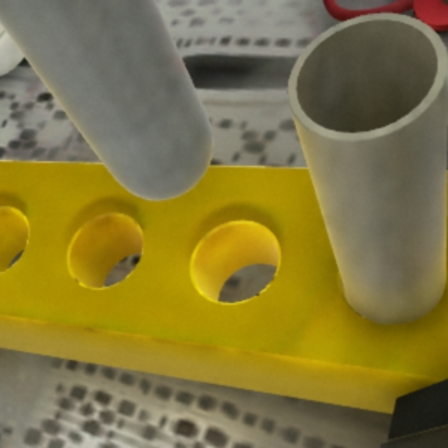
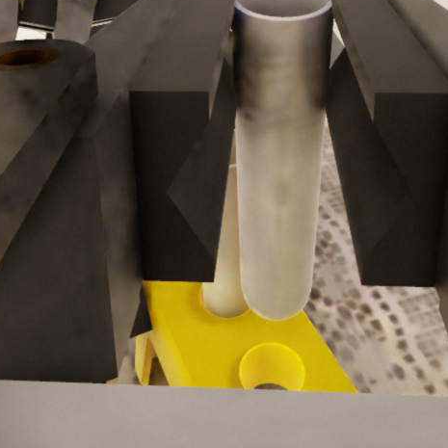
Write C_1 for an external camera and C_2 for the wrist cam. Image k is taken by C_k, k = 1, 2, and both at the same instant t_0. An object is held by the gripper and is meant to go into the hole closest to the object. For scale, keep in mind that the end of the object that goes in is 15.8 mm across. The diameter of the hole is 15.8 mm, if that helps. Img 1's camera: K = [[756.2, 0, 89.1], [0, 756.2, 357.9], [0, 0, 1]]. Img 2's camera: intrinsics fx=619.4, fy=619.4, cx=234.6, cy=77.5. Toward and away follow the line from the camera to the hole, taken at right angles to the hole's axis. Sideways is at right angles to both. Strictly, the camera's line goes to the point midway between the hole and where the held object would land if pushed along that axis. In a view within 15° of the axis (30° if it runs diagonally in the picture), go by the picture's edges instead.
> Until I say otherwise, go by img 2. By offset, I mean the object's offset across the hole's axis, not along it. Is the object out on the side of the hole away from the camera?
No
